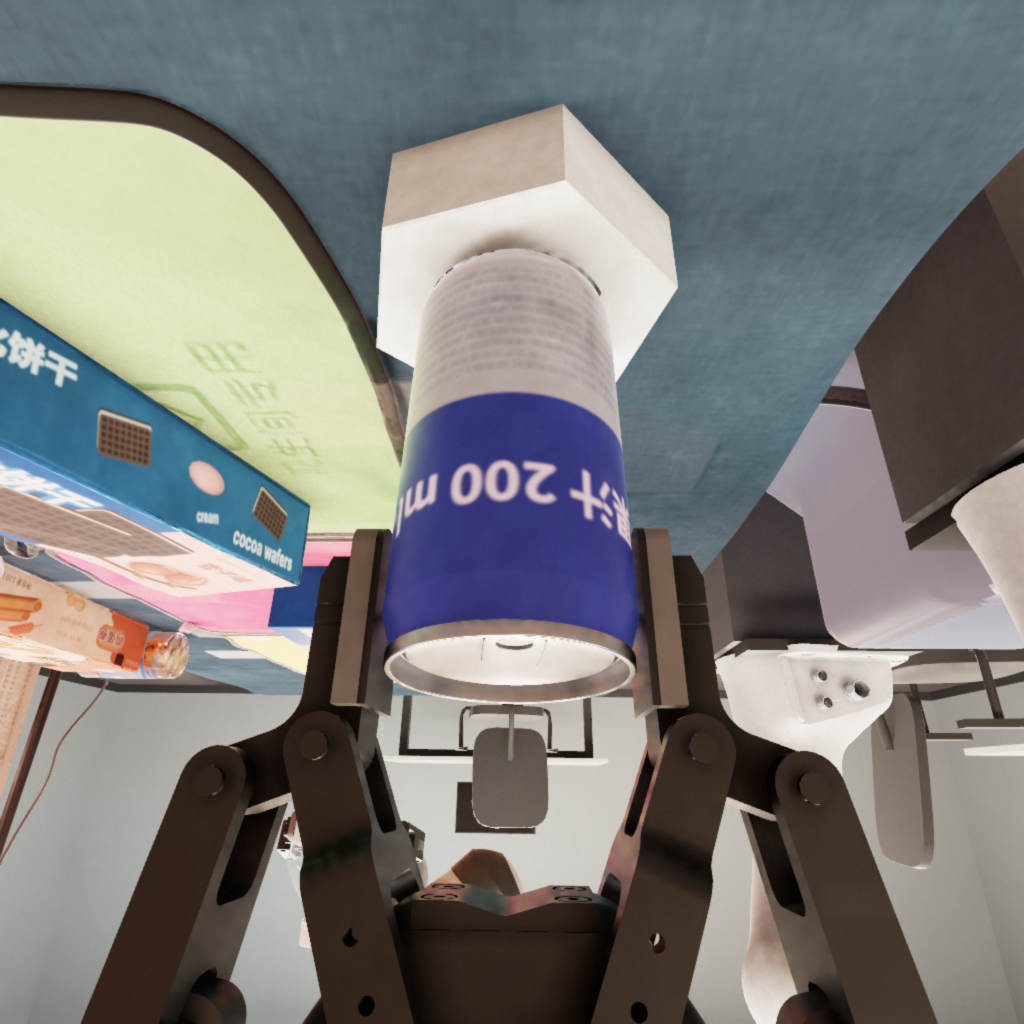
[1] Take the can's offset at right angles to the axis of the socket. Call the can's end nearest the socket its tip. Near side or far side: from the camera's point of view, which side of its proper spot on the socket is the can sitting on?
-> Near side
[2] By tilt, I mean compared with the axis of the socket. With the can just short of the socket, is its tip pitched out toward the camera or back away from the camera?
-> Back away from the camera
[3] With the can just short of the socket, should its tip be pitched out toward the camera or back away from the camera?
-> Out toward the camera
